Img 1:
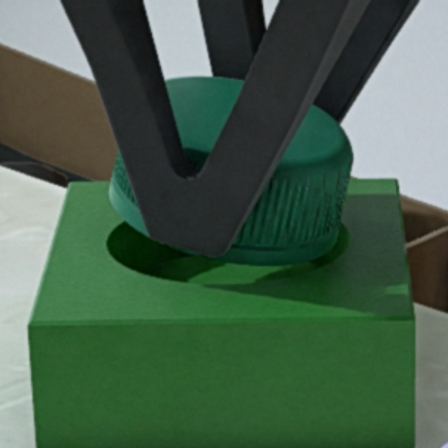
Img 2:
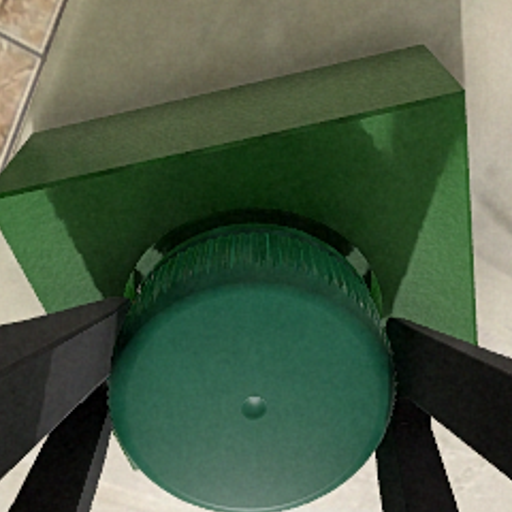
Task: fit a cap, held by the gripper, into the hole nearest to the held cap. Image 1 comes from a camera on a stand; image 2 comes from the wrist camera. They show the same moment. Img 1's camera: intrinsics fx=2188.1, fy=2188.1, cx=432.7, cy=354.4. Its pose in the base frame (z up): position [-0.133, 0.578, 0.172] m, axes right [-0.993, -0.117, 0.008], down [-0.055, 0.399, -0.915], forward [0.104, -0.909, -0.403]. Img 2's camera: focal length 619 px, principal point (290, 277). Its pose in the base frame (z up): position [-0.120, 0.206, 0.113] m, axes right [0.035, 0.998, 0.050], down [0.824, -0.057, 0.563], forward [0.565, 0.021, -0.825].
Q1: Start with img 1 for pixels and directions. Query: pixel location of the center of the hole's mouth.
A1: (228, 239)
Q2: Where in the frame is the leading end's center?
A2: (224, 211)
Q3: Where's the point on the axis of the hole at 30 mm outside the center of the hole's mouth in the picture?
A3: (224, 84)
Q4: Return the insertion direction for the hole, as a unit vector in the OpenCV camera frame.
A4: [-0.01, 0.92, 0.40]
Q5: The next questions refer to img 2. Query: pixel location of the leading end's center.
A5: (254, 345)
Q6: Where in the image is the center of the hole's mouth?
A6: (254, 322)
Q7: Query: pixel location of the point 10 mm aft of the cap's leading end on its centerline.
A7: (255, 374)
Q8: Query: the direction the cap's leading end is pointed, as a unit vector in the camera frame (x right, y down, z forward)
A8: [-0.07, -0.36, 0.93]
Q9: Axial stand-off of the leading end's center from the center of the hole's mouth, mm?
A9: 5 mm
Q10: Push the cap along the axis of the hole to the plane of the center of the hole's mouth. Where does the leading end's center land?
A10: (254, 325)
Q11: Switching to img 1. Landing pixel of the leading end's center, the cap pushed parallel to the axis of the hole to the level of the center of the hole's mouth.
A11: (225, 238)
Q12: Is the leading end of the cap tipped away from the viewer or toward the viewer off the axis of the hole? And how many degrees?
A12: 5° away
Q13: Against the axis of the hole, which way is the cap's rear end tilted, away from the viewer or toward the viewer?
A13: Toward
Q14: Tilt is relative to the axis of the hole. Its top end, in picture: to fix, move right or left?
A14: left
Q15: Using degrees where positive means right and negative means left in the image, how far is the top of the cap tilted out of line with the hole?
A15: 13°
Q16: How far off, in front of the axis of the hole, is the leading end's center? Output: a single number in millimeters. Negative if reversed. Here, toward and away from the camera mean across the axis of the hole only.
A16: 0
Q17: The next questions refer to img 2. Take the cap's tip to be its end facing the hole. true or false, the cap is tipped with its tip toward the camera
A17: false
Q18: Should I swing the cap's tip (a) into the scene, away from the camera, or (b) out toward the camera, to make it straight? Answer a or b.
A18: b
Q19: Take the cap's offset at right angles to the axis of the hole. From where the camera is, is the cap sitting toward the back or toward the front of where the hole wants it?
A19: back
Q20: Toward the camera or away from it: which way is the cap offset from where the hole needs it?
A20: Away
